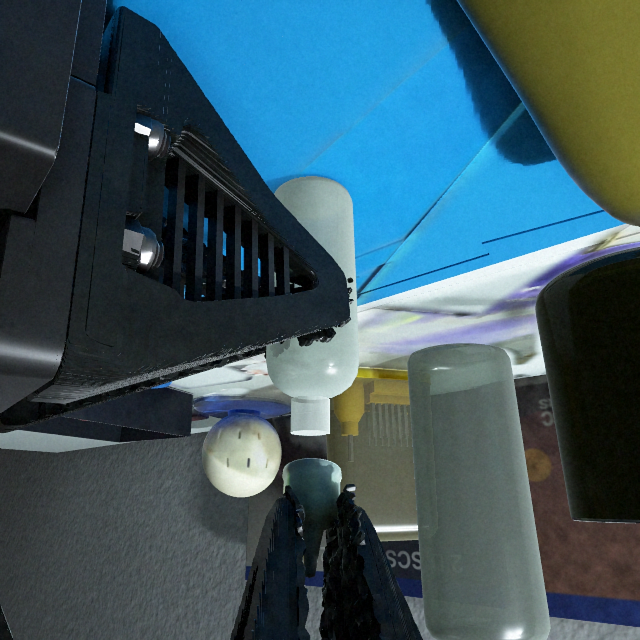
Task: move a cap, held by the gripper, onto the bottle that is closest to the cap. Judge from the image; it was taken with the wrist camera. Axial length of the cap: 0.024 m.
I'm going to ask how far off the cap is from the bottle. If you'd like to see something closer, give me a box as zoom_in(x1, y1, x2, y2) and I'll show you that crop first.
zoom_in(190, 390, 410, 610)
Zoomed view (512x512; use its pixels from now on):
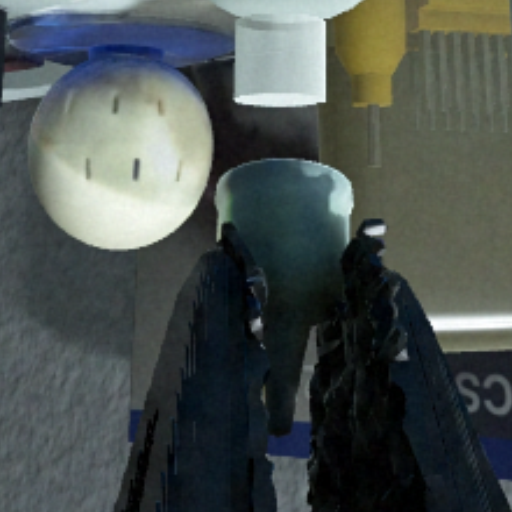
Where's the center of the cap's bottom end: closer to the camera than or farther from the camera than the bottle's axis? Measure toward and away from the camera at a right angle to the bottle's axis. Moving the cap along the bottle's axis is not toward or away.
Closer
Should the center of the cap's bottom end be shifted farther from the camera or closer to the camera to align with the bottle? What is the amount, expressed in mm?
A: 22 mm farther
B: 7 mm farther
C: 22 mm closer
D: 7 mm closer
B
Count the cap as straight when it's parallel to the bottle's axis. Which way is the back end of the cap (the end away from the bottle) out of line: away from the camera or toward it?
Toward it
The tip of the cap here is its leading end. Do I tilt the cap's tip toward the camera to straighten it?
Yes.
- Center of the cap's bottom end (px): x=284, y=190
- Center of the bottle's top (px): x=279, y=100
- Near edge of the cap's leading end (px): x=284, y=158
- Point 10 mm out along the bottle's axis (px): x=279, y=189
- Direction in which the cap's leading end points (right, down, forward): [0.01, -0.73, 0.68]
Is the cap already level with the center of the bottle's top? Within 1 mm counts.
No
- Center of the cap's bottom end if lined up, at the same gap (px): x=279, y=194
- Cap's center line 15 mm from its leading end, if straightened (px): x=284, y=343
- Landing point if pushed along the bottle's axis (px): x=284, y=91
